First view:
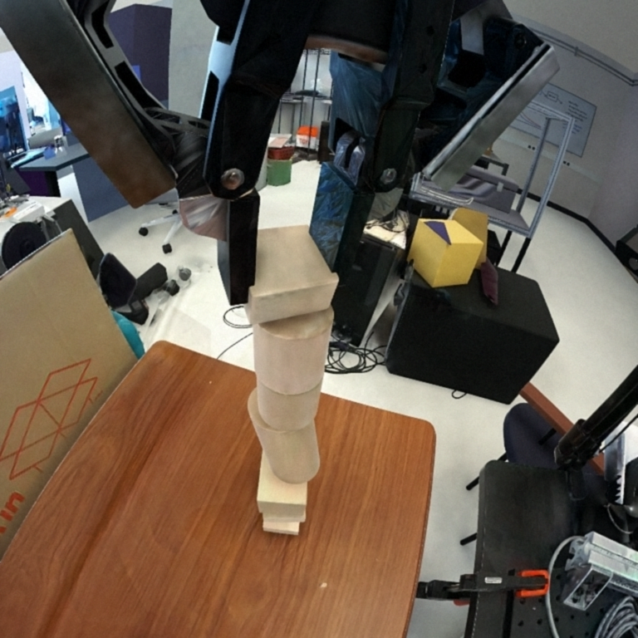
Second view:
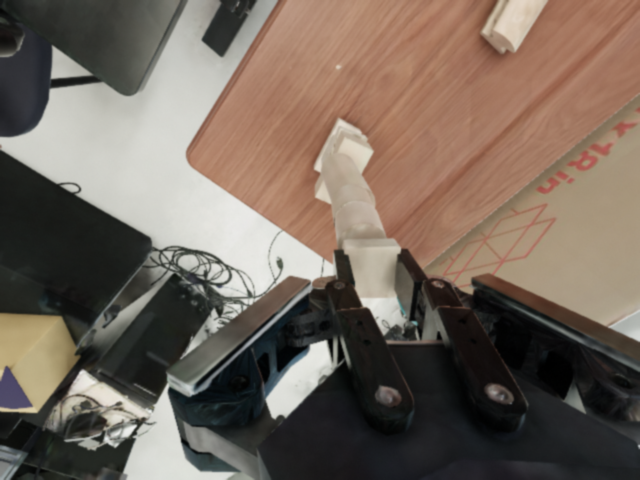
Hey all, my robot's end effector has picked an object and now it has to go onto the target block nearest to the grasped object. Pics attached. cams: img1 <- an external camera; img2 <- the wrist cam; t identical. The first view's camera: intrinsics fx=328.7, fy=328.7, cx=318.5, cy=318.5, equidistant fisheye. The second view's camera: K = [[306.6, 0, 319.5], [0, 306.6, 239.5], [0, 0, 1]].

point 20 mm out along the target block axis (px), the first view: (297, 260)
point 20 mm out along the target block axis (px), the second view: (367, 266)
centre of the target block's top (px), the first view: (293, 309)
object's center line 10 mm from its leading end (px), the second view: (370, 270)
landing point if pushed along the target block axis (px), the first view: (277, 295)
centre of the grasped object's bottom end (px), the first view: (278, 285)
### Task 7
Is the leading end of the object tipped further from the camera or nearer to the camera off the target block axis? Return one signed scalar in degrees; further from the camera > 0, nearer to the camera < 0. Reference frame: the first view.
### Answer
11
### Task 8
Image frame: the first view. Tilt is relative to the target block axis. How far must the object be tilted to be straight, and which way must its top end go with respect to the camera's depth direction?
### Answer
11 degrees, top end away from the camera
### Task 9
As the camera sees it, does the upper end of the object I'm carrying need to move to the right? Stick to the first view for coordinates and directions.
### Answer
No
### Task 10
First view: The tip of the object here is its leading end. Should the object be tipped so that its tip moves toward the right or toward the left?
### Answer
Its tip should move toward the right.
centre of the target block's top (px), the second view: (362, 245)
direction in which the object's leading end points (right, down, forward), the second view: [-0.01, -0.32, 0.95]
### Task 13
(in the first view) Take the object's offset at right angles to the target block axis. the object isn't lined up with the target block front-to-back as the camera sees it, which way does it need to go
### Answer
forward, toward the camera
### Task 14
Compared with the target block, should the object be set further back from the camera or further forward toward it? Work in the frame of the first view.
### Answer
Further forward
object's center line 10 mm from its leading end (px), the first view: (281, 265)
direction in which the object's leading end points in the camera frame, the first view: [-0.21, 0.60, 0.77]
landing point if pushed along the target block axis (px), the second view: (366, 258)
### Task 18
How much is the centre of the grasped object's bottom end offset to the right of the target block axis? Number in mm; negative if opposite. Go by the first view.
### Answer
-6
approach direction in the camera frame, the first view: [-0.11, 0.75, 0.65]
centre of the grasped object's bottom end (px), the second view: (367, 263)
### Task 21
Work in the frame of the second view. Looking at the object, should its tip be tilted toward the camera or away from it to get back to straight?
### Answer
toward
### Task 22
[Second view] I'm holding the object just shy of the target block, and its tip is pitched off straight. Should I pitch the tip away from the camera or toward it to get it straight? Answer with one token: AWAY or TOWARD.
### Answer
TOWARD
